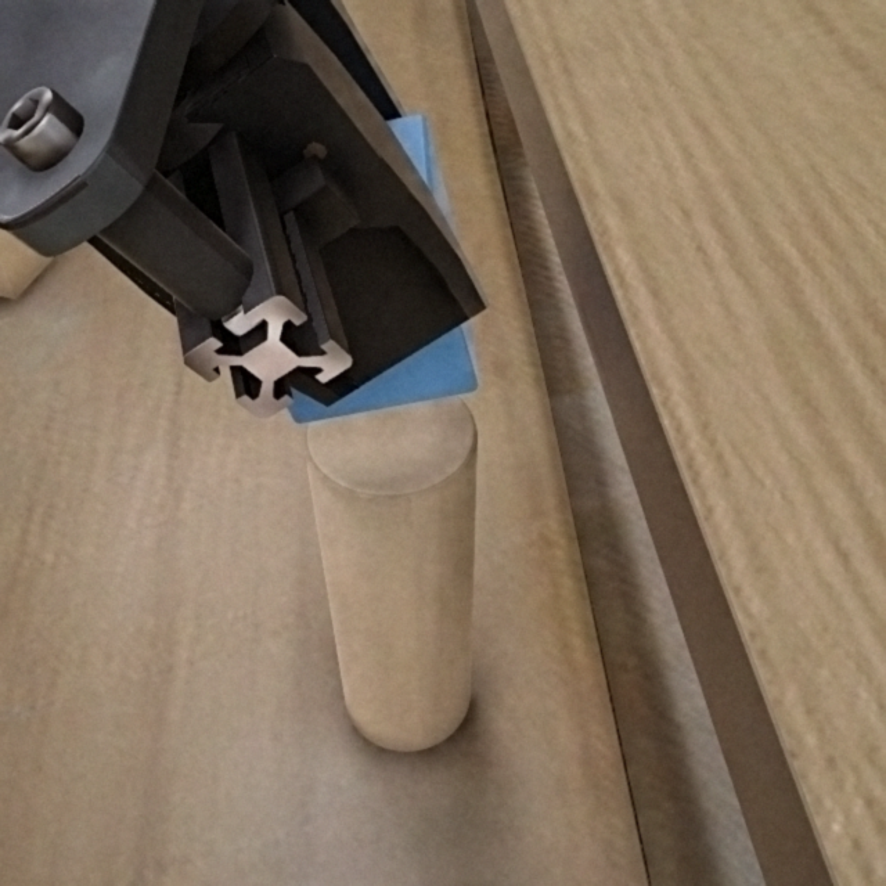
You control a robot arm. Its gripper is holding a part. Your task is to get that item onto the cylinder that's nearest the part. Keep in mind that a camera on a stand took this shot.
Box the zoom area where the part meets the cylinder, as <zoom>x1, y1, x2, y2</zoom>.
<zoom>160, 240, 550, 630</zoom>
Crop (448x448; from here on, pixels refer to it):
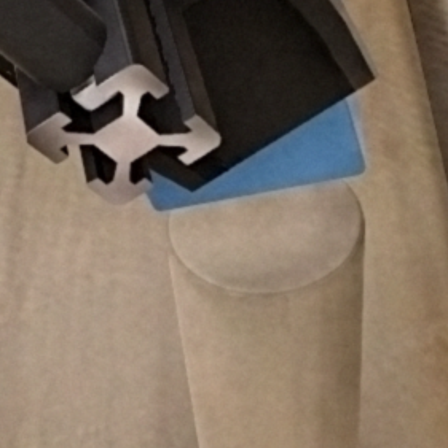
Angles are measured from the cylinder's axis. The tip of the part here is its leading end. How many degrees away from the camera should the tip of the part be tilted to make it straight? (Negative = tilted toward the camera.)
-7°
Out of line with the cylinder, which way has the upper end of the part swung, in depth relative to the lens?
Toward the lens
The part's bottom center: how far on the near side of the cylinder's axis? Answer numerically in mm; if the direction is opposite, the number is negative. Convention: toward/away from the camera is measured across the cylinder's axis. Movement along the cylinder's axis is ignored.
-0.5
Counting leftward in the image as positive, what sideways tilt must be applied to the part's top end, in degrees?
-12°
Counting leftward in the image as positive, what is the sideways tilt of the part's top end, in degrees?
12°
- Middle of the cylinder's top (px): (264, 218)
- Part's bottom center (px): (256, 117)
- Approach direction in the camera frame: [0.01, 0.68, 0.73]
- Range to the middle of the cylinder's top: 16.9 cm
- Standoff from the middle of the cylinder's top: 19.6 mm
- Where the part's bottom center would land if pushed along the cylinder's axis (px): (263, 216)
